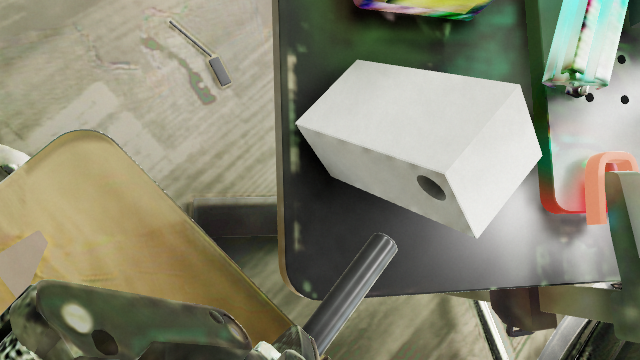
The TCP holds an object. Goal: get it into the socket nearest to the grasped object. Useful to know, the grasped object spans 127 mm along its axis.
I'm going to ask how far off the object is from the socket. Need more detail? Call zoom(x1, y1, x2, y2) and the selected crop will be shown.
zoom(280, 140, 480, 340)
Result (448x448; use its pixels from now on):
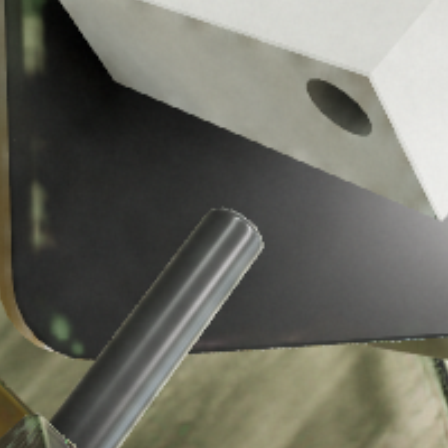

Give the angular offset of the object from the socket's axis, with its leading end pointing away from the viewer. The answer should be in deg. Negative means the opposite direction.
+7.6

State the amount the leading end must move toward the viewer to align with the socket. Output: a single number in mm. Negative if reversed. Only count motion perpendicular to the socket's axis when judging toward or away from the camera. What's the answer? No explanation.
-6.2

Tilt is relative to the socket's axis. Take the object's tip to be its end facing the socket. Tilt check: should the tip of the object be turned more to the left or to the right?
right

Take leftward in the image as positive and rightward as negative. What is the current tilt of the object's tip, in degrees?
3.5°

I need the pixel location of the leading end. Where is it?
x=239, y=224

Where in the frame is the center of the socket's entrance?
x=338, y=107

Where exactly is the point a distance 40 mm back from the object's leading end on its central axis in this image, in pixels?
x=93, y=422

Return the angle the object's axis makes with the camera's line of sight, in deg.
67.1 deg

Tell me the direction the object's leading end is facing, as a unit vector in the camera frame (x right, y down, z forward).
[0.59, -0.70, 0.40]

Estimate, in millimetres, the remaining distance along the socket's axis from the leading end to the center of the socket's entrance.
29.4 mm

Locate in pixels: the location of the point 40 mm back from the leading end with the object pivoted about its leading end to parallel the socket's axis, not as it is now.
x=78, y=415

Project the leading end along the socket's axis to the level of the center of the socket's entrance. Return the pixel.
x=347, y=96
